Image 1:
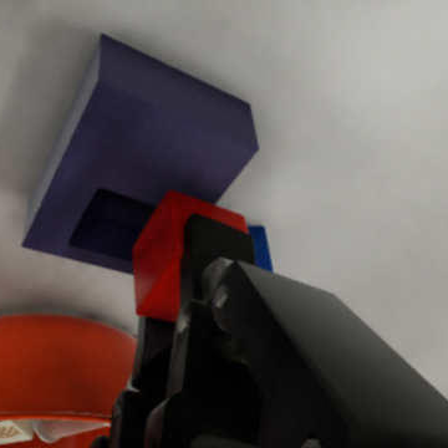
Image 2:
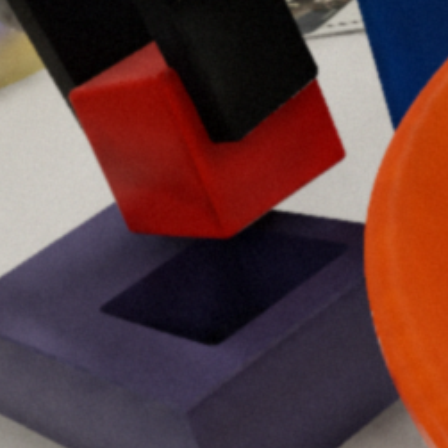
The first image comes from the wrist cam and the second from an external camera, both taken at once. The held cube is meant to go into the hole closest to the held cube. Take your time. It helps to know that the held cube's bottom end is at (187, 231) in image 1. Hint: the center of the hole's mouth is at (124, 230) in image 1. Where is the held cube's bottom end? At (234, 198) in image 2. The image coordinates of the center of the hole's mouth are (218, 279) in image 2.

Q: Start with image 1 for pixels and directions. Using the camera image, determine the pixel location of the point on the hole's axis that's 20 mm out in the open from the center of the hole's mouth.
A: (123, 276)
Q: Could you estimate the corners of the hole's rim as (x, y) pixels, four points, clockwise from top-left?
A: (97, 186), (185, 215), (147, 266), (65, 244)
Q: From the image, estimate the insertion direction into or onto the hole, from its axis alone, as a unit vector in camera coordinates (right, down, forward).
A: [-0.11, -0.80, 0.59]
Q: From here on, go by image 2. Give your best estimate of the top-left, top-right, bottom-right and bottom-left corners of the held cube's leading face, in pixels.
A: (127, 236), (240, 160), (351, 157), (227, 242)
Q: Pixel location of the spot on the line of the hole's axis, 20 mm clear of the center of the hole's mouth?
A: (181, 174)
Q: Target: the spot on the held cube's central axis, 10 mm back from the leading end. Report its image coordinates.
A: (214, 148)
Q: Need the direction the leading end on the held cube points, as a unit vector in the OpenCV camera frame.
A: [0.44, 0.84, 0.33]
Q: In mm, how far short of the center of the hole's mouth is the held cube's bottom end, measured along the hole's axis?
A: 4.3 mm
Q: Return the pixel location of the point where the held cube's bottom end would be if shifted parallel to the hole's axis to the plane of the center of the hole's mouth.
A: (241, 219)
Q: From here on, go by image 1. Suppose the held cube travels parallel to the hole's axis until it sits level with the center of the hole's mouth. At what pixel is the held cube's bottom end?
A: (186, 222)
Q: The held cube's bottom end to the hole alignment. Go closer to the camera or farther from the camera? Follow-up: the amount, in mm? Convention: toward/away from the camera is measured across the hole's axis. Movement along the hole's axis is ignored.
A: farther, 3.8 mm
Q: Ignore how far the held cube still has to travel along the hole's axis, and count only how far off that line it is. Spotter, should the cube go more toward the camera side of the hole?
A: No
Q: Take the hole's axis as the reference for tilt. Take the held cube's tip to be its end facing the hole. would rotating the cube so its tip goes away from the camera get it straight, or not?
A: no
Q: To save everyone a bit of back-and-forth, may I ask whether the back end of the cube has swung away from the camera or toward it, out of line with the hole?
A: Toward
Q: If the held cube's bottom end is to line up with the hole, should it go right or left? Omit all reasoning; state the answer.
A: left
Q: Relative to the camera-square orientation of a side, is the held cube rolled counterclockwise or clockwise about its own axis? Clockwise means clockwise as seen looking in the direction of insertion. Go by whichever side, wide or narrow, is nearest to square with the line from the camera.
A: clockwise
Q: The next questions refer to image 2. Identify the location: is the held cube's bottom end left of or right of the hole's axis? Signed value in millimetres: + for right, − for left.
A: 6.9
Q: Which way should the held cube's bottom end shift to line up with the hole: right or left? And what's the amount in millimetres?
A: left, 6.9 mm
